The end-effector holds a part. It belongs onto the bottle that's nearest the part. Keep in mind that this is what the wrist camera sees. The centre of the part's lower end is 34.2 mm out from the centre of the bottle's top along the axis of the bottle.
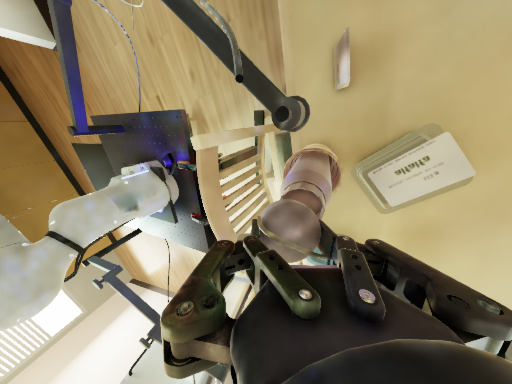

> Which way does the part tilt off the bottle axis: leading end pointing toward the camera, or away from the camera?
away
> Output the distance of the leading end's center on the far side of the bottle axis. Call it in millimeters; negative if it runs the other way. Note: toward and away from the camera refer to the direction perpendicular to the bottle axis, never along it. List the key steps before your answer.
Leading end at [285, 227], bottle at [300, 208]
Gap along the axis ≈ 34.2 mm
Pushed straight on, it lands at [291, 210]
Its miss has a component of 5.0 px away from the camera
Scale that way ≈ 0.71 px/mm
Offset = 5.0 / 0.71 = 7.0 mm
Final answer: 7.0
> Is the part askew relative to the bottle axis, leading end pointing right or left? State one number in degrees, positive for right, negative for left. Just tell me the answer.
-19
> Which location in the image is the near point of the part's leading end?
[290, 199]
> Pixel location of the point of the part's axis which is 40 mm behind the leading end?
[296, 245]
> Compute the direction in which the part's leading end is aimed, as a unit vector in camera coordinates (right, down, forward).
[-0.02, -0.14, 0.99]
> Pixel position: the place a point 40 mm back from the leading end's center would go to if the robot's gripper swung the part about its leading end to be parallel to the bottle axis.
[275, 256]
